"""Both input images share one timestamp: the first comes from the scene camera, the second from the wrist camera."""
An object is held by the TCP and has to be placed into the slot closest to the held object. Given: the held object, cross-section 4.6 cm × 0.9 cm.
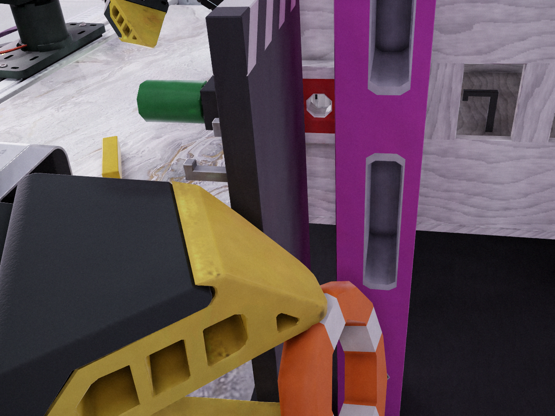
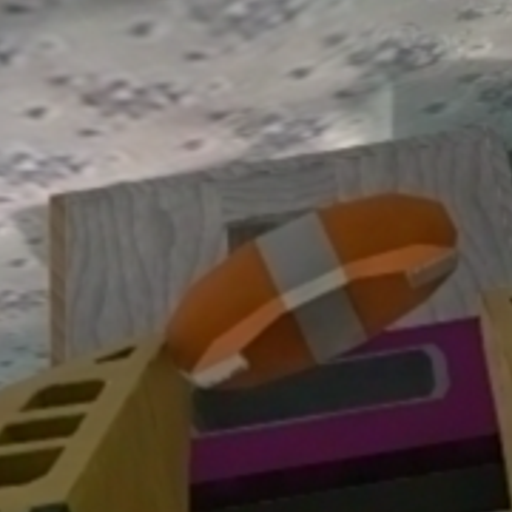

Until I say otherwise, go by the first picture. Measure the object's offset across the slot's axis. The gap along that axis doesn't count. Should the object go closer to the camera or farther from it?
Closer
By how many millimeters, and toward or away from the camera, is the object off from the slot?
7 mm away from the camera.
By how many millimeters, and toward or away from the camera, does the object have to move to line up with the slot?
7 mm toward the camera.
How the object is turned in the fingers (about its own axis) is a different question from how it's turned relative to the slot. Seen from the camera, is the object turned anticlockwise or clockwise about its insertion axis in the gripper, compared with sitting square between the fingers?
Anticlockwise
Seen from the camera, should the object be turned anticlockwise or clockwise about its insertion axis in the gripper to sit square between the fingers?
Clockwise
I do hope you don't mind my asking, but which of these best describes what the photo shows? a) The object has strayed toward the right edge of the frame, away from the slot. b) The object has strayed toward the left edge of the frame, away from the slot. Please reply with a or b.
b
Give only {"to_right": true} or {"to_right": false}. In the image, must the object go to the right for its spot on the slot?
{"to_right": true}
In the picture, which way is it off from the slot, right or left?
left
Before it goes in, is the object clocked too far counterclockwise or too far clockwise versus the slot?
counterclockwise
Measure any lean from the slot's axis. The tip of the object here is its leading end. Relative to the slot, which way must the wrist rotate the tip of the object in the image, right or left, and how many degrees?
Left, 11 degrees
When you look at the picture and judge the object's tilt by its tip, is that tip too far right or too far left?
The tip is too far right.
